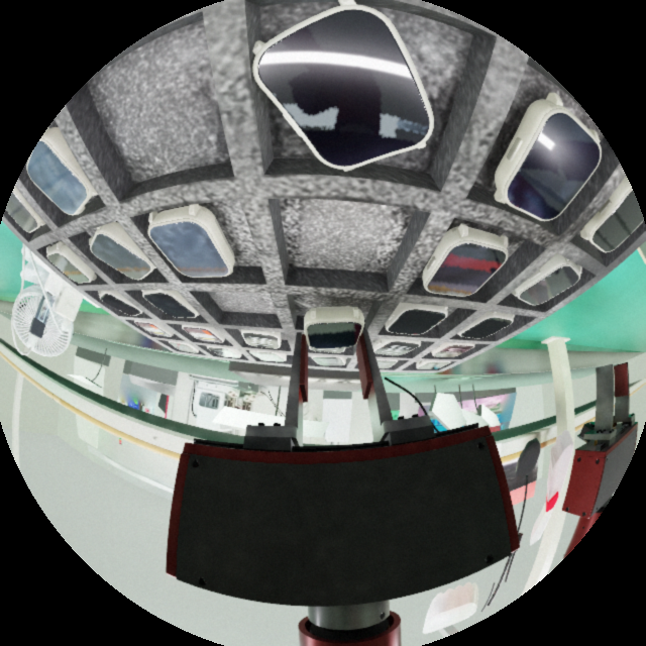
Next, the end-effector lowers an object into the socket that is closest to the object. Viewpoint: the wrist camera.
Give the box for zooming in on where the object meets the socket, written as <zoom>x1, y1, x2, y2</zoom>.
<zoom>240, 200, 440, 400</zoom>
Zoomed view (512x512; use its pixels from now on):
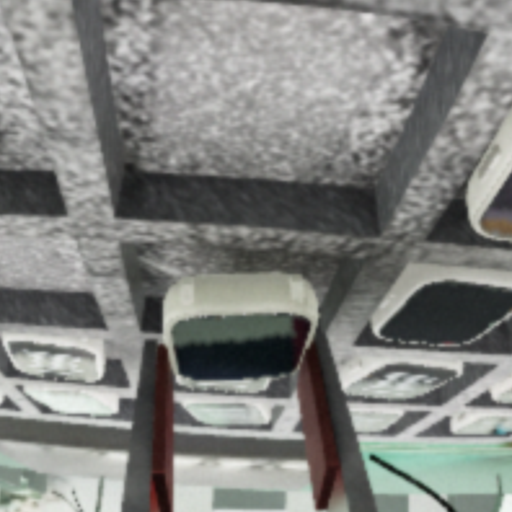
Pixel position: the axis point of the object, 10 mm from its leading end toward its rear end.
(239, 343)
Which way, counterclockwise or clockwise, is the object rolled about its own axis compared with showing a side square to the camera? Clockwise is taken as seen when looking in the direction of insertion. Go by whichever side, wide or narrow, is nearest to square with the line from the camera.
clockwise
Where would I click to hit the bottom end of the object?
(237, 309)
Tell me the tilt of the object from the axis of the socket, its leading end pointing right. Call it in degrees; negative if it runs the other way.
-5
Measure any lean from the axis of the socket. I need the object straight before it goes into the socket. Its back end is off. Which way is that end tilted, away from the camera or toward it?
Toward the camera.
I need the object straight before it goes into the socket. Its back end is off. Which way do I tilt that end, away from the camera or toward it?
Away from the camera.
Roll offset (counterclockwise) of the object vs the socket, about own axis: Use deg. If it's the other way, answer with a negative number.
2
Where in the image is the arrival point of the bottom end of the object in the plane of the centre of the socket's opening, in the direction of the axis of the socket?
(237, 301)
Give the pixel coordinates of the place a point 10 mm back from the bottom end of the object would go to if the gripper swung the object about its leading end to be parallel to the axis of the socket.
(235, 344)
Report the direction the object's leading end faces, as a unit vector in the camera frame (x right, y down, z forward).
[-0.03, -0.90, 0.44]
